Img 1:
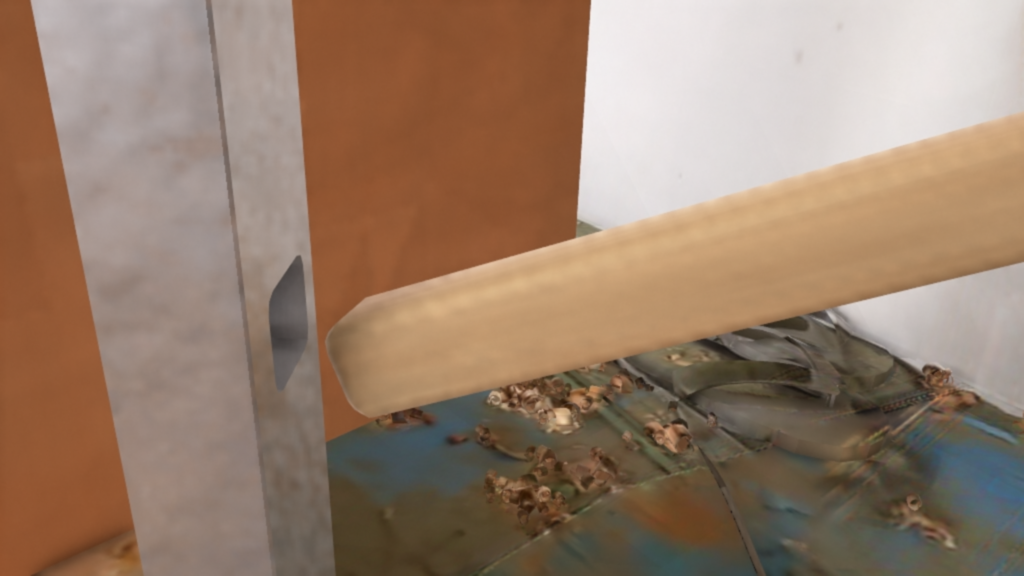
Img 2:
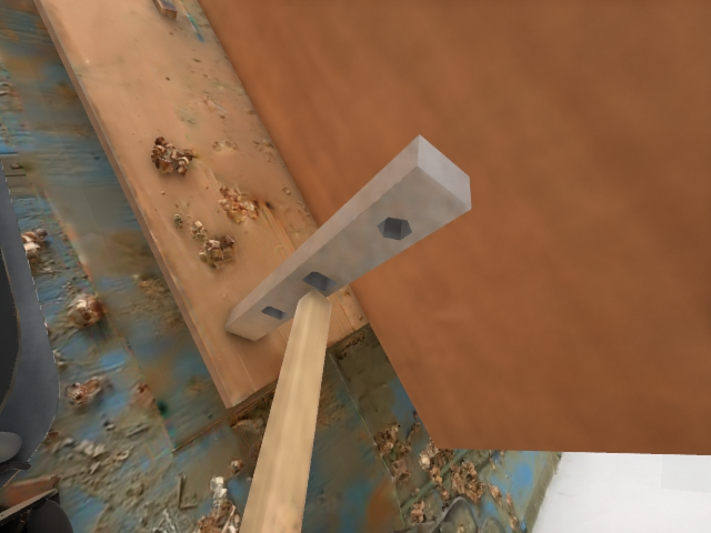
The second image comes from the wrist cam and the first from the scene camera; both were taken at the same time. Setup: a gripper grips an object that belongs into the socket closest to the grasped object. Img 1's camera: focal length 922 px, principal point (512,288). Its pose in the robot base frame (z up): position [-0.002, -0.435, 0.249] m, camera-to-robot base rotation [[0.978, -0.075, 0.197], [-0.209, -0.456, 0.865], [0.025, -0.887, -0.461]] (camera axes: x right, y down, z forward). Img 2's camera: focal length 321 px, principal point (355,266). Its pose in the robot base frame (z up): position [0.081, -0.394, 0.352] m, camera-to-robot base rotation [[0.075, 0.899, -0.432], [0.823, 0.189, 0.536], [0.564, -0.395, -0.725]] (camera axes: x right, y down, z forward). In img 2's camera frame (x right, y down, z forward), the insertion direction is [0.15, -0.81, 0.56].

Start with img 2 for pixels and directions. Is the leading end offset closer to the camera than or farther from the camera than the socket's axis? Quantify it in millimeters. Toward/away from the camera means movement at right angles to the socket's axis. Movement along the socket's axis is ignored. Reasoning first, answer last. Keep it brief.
Img 2: leading end at (315,300), socket at (319,281)
Img 1: leading end at (356,359), socket at (289,322)
Let g be the gap along the axis, d the offset away from img 2's camera, and s the offset to the right in img 2
s ≈ 0.6 mm
In img 2 it looks 14.0 mm out along the axis: 0.86 g + 0.5 d = 14.0
In img 1 it looks 6.0 mm across the axis (down is positive): 0.61 d - 0.79 s = 6.0
Solving: g = 10.1 mm, d = 10.6 mm
Final answer: 10.6 mm farther

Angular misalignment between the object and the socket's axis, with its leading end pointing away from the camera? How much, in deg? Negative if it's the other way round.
24

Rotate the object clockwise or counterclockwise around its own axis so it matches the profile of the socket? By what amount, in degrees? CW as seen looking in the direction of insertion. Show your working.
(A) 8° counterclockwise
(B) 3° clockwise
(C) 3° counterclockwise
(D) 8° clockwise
Across its leading end, its midline runs from (306,293) to (324,307)
Matched to the socket, that would run from (304,294) to (325,306)
So it's rolled about 8° clockwise
Final answer: A
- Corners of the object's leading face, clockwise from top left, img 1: (316,336), (358,300), (391,379), (353,422)
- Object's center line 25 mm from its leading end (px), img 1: (480,326)
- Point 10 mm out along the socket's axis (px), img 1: (347,325)
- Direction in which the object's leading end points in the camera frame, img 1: [-0.91, 0.25, 0.33]
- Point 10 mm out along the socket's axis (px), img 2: (316,293)
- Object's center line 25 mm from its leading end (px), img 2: (310,324)
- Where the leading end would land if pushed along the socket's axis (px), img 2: (318,288)
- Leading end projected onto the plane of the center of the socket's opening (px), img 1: (301,356)
